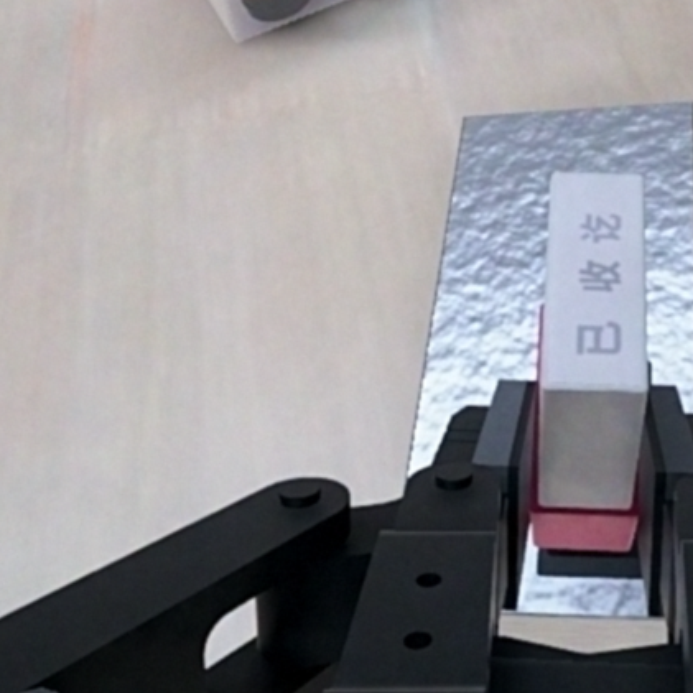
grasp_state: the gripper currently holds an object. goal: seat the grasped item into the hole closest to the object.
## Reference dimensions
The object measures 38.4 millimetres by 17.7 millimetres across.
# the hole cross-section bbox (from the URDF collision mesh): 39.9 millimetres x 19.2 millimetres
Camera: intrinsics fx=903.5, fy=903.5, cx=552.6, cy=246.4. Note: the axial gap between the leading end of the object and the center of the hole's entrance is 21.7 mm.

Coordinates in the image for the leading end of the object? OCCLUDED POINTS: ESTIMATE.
(583, 447)
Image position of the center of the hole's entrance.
(597, 462)
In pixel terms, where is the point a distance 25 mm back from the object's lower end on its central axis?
(587, 395)
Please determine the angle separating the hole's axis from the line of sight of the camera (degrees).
22°
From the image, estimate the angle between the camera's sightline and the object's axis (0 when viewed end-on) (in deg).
20°
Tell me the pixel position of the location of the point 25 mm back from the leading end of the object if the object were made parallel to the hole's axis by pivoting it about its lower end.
(562, 392)
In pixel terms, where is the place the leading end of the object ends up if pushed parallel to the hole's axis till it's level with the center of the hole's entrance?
(598, 485)
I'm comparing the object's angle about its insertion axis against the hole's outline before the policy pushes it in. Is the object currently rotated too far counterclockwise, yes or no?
Yes.
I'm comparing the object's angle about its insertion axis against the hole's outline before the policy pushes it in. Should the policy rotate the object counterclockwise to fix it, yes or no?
No.
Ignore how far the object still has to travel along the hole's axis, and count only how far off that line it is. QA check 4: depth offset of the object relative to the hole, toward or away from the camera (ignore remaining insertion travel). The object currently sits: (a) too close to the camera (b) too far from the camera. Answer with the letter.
a
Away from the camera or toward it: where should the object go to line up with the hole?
Away from it
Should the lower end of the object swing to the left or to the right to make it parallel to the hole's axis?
right
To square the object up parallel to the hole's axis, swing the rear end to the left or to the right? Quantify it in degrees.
left, 9°
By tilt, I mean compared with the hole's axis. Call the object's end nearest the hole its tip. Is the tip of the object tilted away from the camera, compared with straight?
Yes
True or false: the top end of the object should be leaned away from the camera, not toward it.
True
